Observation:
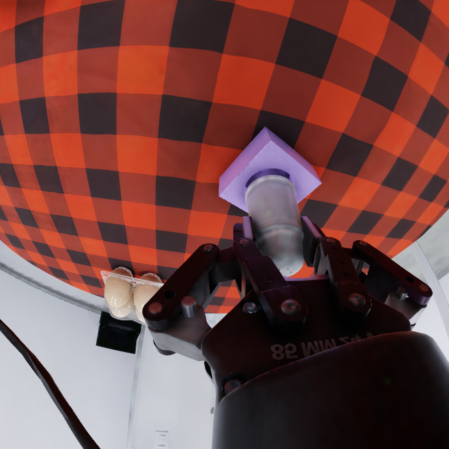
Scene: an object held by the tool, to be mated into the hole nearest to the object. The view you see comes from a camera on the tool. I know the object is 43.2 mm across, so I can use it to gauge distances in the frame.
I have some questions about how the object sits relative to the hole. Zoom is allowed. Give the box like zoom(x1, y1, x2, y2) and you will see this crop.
zoom(170, 130, 350, 310)
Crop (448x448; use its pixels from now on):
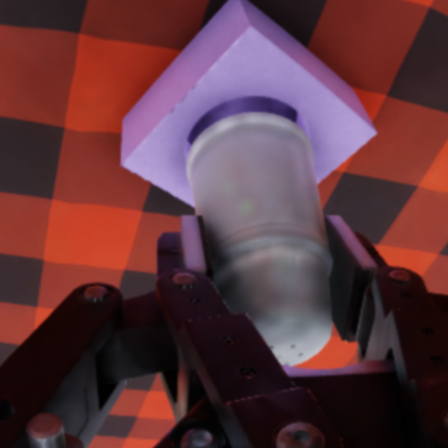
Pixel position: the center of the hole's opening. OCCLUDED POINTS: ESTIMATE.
(248, 150)
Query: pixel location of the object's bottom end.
(249, 161)
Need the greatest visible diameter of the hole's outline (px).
126
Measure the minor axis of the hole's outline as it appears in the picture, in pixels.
100
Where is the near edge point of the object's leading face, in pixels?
(237, 112)
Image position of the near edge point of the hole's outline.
(235, 97)
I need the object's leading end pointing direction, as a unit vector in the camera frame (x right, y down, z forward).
[0.02, -0.76, 0.64]
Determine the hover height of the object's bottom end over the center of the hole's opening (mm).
5.6
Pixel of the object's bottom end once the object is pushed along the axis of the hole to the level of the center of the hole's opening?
(247, 151)
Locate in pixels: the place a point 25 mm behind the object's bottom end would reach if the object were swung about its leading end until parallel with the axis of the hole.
(261, 212)
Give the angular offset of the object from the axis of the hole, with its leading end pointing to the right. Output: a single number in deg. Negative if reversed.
2
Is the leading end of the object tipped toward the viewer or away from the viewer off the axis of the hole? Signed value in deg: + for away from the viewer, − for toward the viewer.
-4
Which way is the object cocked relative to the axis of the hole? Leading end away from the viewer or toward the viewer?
toward
